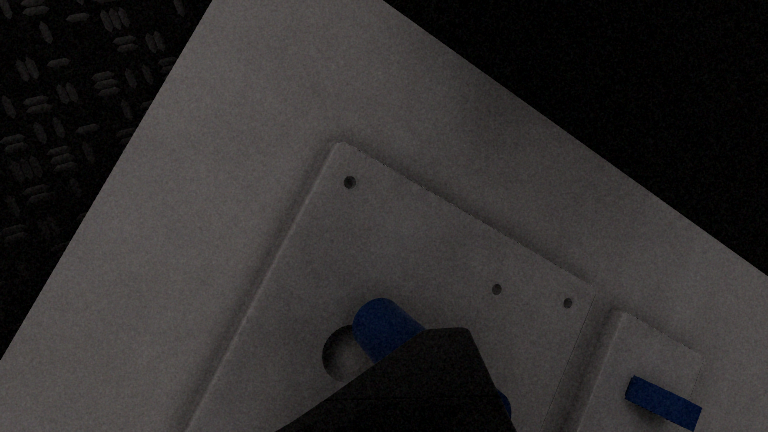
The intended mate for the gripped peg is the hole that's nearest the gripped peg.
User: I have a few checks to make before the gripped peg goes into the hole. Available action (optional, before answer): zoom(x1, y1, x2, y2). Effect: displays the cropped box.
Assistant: zoom(250, 220, 450, 420)
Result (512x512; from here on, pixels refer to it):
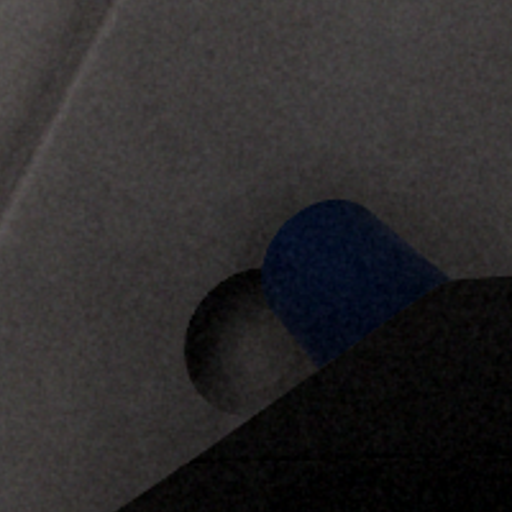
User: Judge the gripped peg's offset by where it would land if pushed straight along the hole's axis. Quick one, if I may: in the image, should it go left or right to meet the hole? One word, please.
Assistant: left
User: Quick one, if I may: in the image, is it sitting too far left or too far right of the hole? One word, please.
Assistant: right
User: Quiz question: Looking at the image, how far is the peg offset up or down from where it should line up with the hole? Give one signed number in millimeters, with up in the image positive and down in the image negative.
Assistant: +9.6 mm
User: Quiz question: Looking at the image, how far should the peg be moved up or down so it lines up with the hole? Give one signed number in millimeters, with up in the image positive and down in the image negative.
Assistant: -9.6 mm
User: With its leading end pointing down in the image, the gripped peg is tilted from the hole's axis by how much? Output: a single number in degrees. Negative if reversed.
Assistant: -10.5
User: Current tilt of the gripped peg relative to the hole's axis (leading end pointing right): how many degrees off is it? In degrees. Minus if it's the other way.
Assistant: -6.8
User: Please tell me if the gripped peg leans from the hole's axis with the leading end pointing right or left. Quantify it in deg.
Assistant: left, 6.8 degrees
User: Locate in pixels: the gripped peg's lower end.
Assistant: (324, 263)
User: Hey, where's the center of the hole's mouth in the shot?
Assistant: (259, 342)
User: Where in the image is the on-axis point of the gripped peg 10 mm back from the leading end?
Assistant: (362, 302)
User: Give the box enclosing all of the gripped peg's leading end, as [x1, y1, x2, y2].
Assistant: [259, 198, 385, 327]
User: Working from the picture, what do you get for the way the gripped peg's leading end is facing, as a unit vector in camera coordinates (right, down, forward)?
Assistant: [-0.43, -0.20, 0.88]
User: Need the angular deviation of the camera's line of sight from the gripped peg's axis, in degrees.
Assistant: 35.7 degrees
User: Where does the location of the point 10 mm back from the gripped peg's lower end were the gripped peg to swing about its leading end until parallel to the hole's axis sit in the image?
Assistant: (352, 287)
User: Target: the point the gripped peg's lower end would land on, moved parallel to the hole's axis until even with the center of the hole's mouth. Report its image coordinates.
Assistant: (315, 255)
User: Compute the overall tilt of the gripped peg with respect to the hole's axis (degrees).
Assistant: 12.6 degrees
